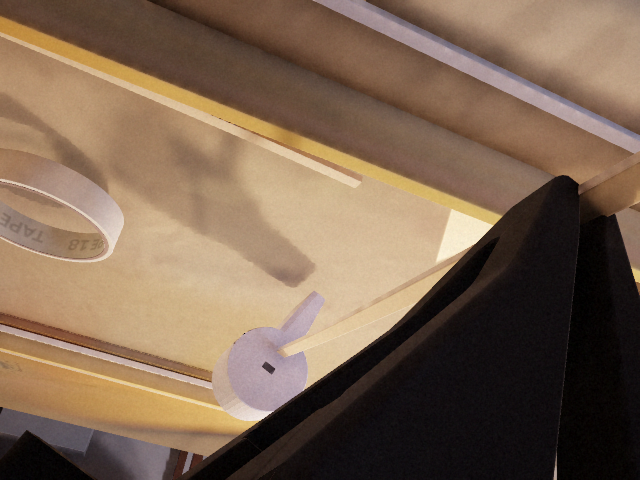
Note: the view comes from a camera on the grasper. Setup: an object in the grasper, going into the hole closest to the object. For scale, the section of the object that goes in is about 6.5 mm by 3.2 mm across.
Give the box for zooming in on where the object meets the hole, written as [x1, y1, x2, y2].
[230, 310, 330, 410]
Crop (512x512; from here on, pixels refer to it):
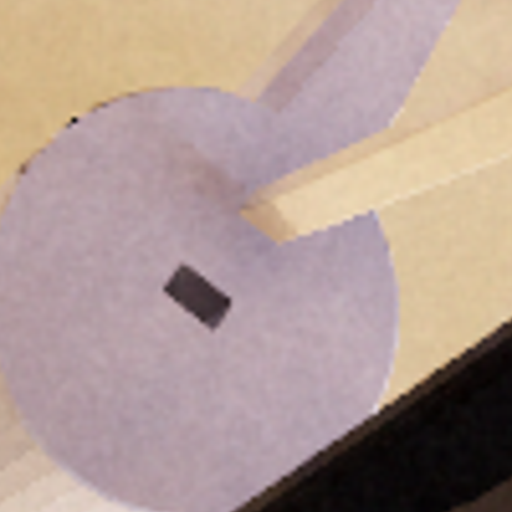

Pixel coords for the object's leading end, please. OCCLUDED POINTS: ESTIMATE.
(266, 216)

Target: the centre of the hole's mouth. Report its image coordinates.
(198, 296)

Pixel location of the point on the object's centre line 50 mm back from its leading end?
(373, 164)

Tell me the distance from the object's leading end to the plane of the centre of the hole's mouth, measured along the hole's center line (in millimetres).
3.1 mm

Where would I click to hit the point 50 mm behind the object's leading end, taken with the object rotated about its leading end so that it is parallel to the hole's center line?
(438, 94)

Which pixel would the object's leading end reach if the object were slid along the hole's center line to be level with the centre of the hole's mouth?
(257, 223)

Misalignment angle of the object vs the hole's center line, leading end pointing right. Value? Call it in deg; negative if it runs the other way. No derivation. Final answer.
+7

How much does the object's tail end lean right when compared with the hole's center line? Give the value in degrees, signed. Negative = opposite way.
-7

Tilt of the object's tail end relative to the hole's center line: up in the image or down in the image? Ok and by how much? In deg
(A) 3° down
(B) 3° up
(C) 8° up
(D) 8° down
D

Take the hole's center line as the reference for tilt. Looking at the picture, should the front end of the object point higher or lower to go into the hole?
lower

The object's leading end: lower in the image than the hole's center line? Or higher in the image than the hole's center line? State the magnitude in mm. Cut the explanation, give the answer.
higher, 8.7 mm

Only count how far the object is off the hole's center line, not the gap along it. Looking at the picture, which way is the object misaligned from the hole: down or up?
Up
